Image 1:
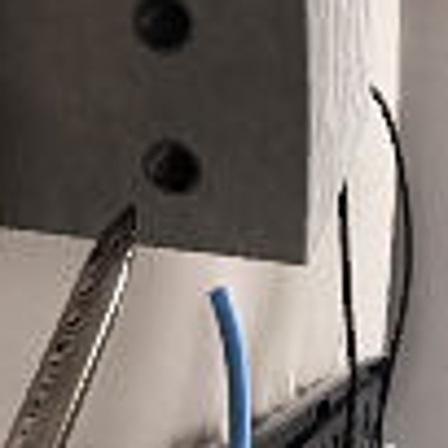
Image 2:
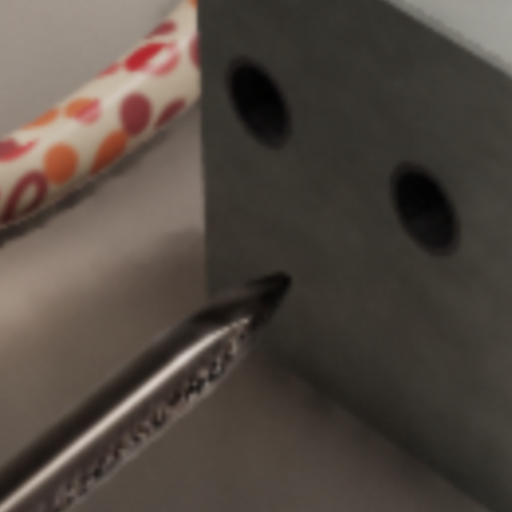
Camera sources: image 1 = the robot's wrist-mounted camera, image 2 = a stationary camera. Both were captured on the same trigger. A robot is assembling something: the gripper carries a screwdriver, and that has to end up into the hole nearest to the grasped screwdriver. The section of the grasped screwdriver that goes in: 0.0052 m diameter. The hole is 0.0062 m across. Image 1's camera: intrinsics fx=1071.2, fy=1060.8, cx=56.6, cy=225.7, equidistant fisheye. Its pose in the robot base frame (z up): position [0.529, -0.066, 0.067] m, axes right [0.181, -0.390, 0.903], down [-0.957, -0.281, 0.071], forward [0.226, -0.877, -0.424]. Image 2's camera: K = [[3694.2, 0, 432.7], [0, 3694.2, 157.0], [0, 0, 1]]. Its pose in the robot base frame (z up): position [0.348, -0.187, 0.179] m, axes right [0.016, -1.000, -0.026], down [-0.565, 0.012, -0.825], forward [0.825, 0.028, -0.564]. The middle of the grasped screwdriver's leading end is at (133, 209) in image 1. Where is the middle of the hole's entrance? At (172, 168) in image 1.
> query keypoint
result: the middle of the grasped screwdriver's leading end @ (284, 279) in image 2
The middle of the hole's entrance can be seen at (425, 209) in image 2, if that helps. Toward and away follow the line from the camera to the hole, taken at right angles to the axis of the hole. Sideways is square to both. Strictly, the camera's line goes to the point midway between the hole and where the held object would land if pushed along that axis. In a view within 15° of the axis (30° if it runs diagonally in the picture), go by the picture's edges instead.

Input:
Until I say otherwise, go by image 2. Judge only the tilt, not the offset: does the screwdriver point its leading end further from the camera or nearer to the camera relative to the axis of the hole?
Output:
Further

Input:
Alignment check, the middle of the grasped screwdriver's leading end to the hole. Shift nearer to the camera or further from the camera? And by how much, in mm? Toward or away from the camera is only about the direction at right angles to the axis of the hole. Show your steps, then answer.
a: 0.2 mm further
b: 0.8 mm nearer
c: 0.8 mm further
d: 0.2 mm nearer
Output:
Image 2: leading end at (284, 279), hole at (425, 209)
Image 1: leading end at (133, 209), hole at (172, 168)
Let g be the gap along the axis, d the offset away from image 2's camera, and s the offset downward in image 2
s ≈ -0.6 mm
In image 2 it looks 11.0 mm out along the axis: 0.83 g + 0.55 d = 11.0
In image 1 it looks -0.7 mm across the axis (right is positive): -0.99 d - 0.14 s = -0.7
Solving: g = 12.7 mm, d = 0.8 mm
Answer: b
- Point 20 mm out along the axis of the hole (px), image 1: (110, 250)
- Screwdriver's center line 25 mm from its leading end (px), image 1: (60, 385)
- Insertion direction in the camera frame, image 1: [0.41, -0.47, 0.78]
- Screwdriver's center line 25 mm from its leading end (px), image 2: (68, 460)
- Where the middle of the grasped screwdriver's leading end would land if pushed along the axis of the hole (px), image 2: (415, 206)
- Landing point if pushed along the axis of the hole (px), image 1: (170, 160)

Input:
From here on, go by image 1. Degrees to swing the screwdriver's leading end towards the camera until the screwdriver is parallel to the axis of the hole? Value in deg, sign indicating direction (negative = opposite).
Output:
-9

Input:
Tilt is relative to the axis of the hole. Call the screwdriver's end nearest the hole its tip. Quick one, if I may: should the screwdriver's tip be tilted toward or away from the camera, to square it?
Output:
Away
